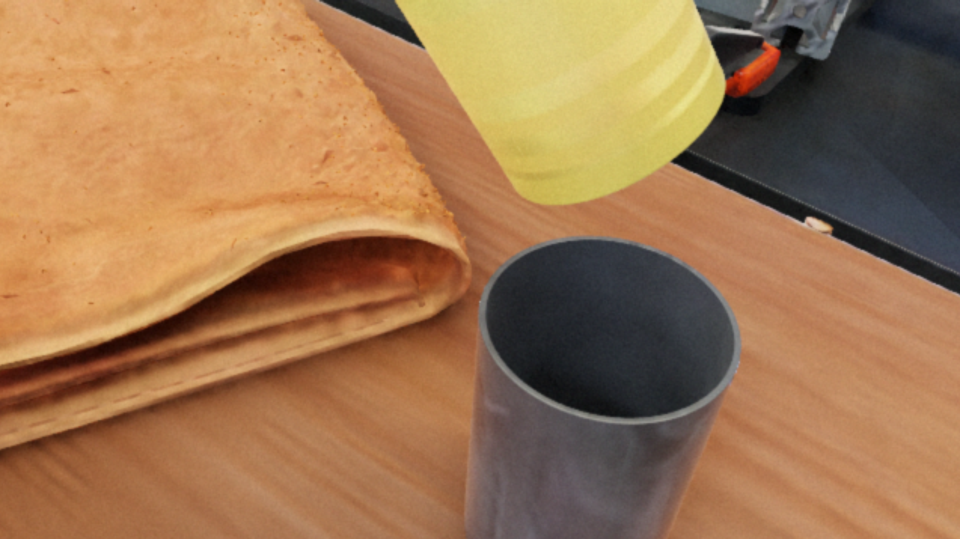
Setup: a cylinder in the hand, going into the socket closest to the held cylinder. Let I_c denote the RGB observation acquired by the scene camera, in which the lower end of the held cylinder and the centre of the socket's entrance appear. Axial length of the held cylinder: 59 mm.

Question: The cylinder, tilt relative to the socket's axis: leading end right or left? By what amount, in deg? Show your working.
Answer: Leading end at (614, 128)
10 mm back along its center line: (579, 62)
If it were straight, that would be at (628, 56)
The difference has a component of 47.0 px left
At about 8.34 px/mm, that's 47.0 / 8.34 = 5.6 mm
Its rear end leans asin(5.6 / 10) = 34° that way, so its leading end points right
=> right, 34°

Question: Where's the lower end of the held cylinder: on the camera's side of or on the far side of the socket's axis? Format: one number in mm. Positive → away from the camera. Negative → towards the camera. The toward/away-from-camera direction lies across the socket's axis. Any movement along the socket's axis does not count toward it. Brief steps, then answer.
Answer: Leading end at (614, 128), socket at (610, 319)
Gap along the axis ≈ 41.0 mm
Pushed straight in, it lands at (571, 348)
Its miss has a component of 36.5 px towards the camera
Scale that way ≈ 4.32 px/mm
Offset = 36.5 / 4.32 = 8.4 mm
=> -8.4

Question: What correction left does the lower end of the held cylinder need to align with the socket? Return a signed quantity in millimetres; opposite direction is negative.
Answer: -5.2
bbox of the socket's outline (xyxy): [486, 239, 734, 417]
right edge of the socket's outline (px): (735, 346)
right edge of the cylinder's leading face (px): (726, 89)
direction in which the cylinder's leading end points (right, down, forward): [0.47, 0.67, 0.57]
